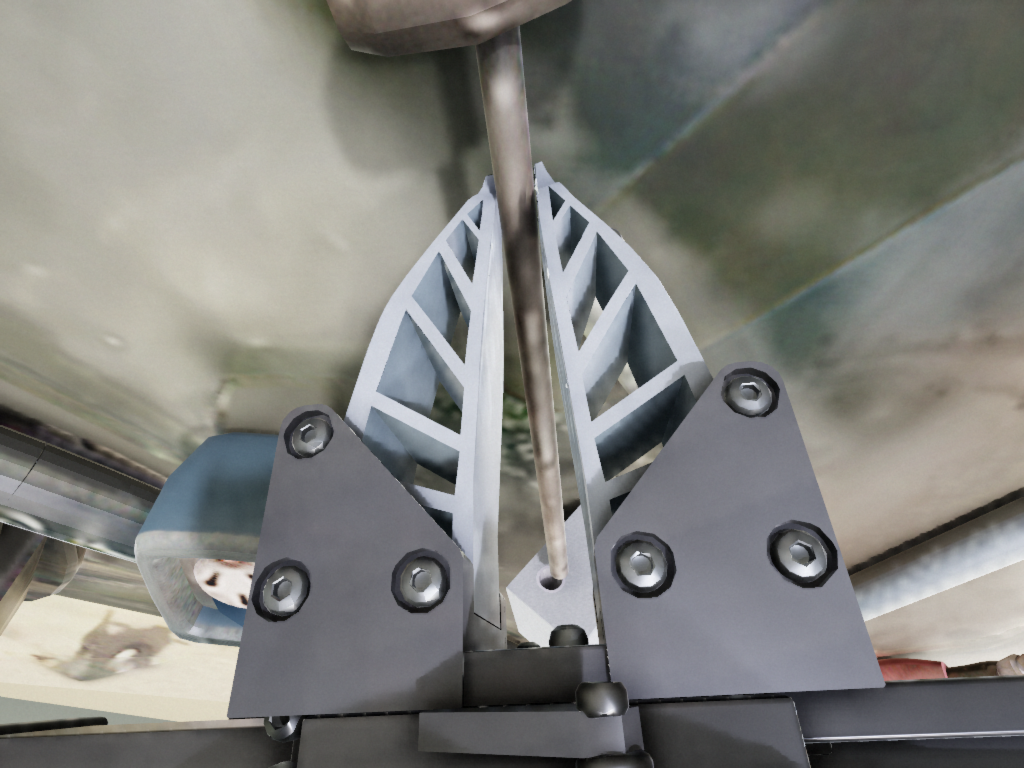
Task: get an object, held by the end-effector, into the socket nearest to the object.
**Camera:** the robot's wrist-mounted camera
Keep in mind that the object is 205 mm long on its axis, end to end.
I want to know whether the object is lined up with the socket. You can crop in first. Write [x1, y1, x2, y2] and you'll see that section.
[510, 510, 610, 610]
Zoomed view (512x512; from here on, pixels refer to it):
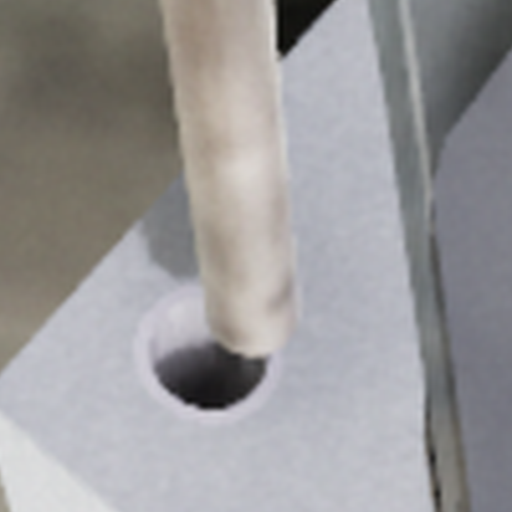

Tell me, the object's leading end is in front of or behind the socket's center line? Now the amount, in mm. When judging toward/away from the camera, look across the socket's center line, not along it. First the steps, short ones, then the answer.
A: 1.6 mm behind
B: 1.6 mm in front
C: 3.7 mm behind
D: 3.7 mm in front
Leading end at (253, 315), socket at (208, 352)
Gap along the axis ≈ 8.5 mm
Pushed straight in, it lands at (260, 365)
Its miss has a component of 20.0 px toward the viewer
Scale that way ≈ 12.34 px/mm
Offset = 20.0 / 12.34 = 1.6 mm
Final answer: B

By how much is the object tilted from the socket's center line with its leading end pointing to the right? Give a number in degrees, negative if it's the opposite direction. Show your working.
Leading end at (253, 315)
30 mm back along its center line: (224, 109)
If it were straight, that would be at (226, 112)
The difference has a component of 2.4 px to the left
At about 14.65 px/mm, that's 2.4 / 14.65 = 0.2 mm
Its back end leans asin(0.2 / 30) = 0° that way
Final answer: 0

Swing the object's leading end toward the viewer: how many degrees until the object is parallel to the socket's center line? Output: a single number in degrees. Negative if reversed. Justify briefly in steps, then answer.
If it were straight, the object would be seen about 26° from end-on
It's seen about 26° from end-on
Its back end leans 26 - 26 = 0°
Final answer: 0

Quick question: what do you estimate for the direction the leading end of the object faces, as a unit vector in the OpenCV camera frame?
[0.13, 0.71, 0.69]
